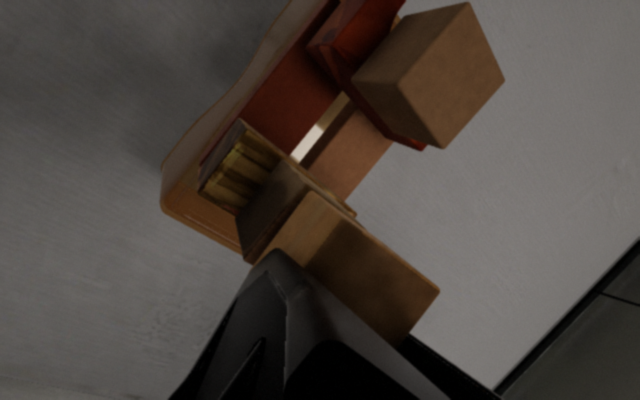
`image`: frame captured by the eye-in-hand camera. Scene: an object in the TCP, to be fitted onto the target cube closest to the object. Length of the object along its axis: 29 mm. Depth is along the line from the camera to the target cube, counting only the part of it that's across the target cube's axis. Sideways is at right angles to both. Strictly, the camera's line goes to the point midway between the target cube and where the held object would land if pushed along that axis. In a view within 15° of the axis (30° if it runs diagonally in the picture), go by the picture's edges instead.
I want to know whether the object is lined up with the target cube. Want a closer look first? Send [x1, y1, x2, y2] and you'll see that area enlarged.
[240, 130, 470, 360]
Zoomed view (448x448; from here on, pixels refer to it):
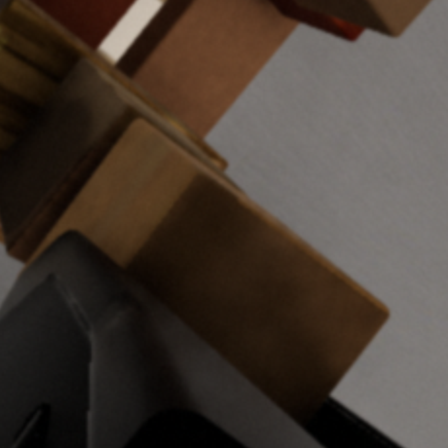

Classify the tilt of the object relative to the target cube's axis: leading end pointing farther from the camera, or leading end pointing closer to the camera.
Farther

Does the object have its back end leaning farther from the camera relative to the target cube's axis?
No

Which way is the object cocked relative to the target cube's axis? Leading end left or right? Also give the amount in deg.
1.0° right

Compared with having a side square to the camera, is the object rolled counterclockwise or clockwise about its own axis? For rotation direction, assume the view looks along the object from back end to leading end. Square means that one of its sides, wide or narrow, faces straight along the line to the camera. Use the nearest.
Counterclockwise

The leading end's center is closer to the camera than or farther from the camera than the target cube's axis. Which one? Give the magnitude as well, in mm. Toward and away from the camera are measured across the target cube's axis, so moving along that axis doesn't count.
0.4 mm farther

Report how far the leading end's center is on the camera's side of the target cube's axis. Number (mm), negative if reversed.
-0.4

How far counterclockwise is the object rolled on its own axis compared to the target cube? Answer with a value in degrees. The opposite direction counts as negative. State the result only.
1.3
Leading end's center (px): [153, 248]
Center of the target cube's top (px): [136, 226]
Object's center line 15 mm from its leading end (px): [181, 295]
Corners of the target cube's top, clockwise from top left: [128, 103], [253, 199], [143, 328], [2, 257]
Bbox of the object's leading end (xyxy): [13, 113, 281, 368]
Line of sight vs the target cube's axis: 36.1°
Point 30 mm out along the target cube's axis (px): [219, 360]
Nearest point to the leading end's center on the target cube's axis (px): [150, 247]
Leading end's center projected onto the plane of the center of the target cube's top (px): [140, 227]
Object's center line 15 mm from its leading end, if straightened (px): [193, 312]
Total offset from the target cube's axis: 0.6 mm
